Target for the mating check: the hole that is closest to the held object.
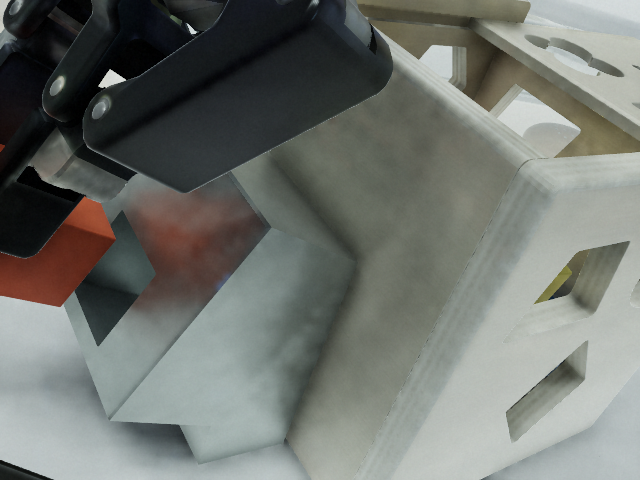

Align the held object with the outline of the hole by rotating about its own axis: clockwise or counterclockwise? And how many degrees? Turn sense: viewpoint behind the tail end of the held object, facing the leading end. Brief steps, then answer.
Across its leading end, its midline runs from [49, 274] to [103, 207]
Matched to the hole, that would run from [50, 275] to [102, 205]
So it's rolled about 3° clockwise
Final answer: counterclockwise, 3°
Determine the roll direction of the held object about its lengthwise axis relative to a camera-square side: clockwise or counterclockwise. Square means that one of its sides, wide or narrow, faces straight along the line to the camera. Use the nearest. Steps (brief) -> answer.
Across its leading end, its midline runs from [49, 274] to [103, 207]
Square to the camera, that would run from [60, 287] to [91, 195]
So it's rolled about 35° clockwise
Final answer: clockwise
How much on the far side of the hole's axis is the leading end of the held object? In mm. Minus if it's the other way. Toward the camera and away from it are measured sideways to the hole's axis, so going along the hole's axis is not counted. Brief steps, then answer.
Leading end at [76, 241], hole at [110, 276]
Gap along the axis ≈ 8.1 mm
Pushed straight in, it lands at [98, 247]
Its miss has a component of 19.6 px farther from the camera
Scale that way ≈ 1.9 px/mm
Offset = 19.6 / 1.9 = 10.3 mm
Final answer: 10.3
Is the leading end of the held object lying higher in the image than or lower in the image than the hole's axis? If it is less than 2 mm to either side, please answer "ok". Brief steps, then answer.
Leading end at [76, 241], hole at [110, 276]
Gap along the axis ≈ 8.1 mm
Pushed straight in, it lands at [98, 247]
Its miss has a component of 25.1 px up in the image
Scale that way ≈ 3.29 px/mm
Offset = 25.1 / 3.29 = 7.6 mm
Final answer: higher
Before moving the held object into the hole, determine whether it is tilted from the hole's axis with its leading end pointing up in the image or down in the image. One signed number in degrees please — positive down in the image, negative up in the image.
0
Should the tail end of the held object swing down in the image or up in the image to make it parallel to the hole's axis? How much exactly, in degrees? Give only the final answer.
0°
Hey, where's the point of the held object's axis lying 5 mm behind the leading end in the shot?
[61, 237]
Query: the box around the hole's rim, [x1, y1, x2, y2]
[69, 209, 156, 347]
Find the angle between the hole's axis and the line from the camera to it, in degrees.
55°
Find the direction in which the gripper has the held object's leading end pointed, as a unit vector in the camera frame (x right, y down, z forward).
[0.59, 0.25, 0.77]
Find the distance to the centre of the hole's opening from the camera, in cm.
21.3 cm
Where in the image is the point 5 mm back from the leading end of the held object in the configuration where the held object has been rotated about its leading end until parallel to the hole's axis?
[61, 237]
